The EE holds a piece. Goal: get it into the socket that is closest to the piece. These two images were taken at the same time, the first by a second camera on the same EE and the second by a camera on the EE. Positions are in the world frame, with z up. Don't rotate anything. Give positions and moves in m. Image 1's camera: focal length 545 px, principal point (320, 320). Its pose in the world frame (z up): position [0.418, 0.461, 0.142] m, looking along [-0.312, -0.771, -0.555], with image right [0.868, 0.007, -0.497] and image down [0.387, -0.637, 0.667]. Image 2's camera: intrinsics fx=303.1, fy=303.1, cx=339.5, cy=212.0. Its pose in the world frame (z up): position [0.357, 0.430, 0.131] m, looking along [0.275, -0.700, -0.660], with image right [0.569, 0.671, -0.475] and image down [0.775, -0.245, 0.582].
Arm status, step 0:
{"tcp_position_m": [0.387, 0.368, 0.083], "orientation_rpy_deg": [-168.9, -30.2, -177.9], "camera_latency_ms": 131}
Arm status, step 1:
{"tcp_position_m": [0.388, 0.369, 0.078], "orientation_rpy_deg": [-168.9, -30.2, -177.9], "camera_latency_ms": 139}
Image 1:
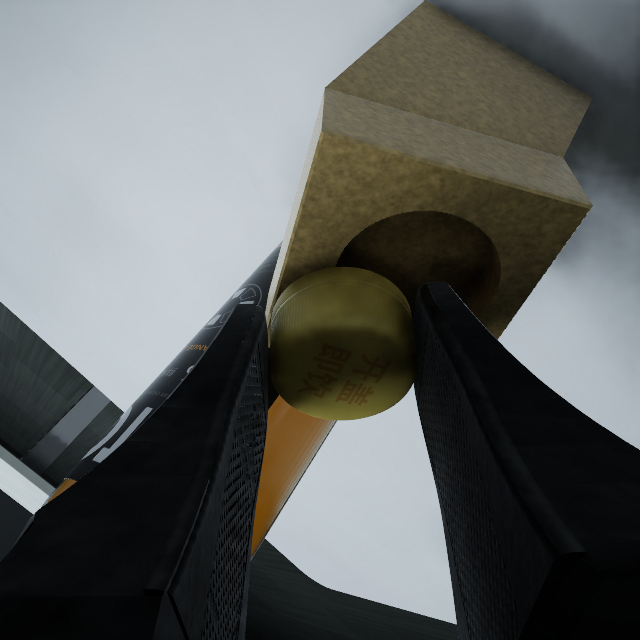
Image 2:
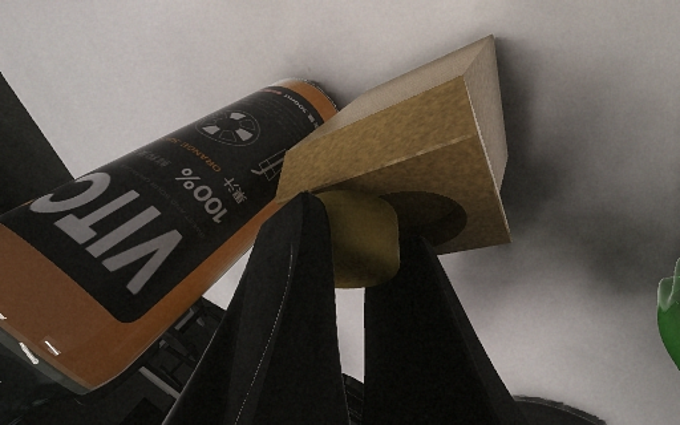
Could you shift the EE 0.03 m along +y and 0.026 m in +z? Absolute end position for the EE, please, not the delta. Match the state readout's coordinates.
[0.388, 0.399, 0.104]

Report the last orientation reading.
[-168.9, -30.2, -177.9]
